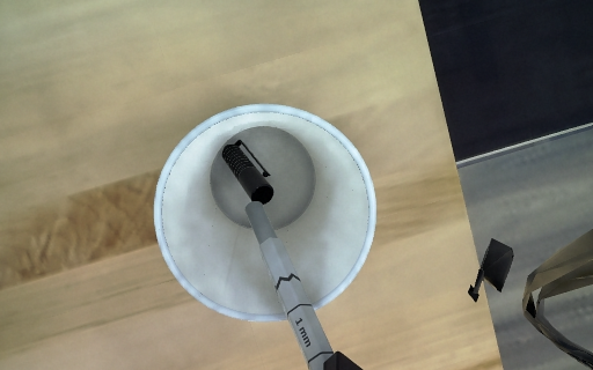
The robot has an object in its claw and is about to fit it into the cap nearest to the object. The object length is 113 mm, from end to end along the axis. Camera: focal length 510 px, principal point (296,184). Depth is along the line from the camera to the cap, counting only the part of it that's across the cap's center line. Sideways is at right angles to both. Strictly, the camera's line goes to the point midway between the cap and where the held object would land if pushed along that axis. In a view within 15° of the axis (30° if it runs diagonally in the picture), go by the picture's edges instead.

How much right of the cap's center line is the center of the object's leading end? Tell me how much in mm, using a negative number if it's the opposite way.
-7.3
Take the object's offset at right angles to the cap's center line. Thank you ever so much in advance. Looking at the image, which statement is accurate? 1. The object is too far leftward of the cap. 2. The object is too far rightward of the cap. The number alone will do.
1
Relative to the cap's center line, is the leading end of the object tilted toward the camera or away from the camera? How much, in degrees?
Toward, 2.5°
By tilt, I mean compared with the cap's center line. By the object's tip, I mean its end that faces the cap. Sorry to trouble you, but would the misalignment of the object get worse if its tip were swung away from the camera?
No
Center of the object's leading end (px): (253,208)
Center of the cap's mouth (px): (262,195)
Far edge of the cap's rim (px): (267,201)
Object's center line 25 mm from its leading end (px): (269,243)
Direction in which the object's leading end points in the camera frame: [-0.34, -0.61, 0.72]
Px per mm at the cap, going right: 2.0
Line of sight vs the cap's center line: 40.6°
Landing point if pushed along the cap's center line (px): (249,202)
